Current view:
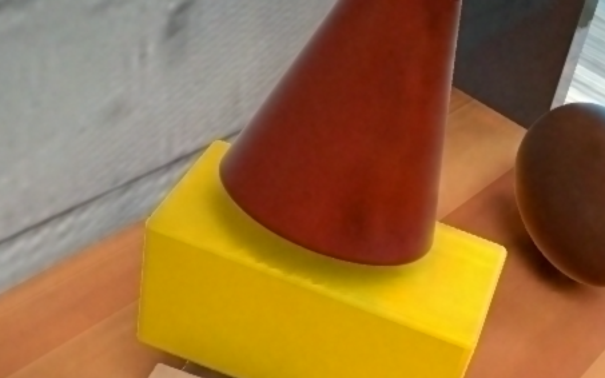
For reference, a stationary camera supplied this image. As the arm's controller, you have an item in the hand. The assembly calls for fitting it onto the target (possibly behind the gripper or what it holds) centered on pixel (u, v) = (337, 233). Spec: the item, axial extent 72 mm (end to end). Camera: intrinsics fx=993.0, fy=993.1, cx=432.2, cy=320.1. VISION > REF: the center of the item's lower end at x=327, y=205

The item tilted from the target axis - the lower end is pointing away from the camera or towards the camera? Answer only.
towards

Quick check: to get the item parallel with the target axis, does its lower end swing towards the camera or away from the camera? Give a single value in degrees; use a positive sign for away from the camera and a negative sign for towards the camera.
+12.8

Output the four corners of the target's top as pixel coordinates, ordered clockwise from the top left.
x=215, y=135, x=510, y=245, x=477, y=346, x=141, y=220

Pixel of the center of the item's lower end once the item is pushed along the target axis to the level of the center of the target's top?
x=321, y=230

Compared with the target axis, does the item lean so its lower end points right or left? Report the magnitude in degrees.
left, 7.1 deg

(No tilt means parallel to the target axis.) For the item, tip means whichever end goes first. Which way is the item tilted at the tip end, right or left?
Left

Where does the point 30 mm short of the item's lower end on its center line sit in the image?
x=389, y=44

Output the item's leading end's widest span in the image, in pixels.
227 px

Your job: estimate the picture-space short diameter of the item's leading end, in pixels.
92 px
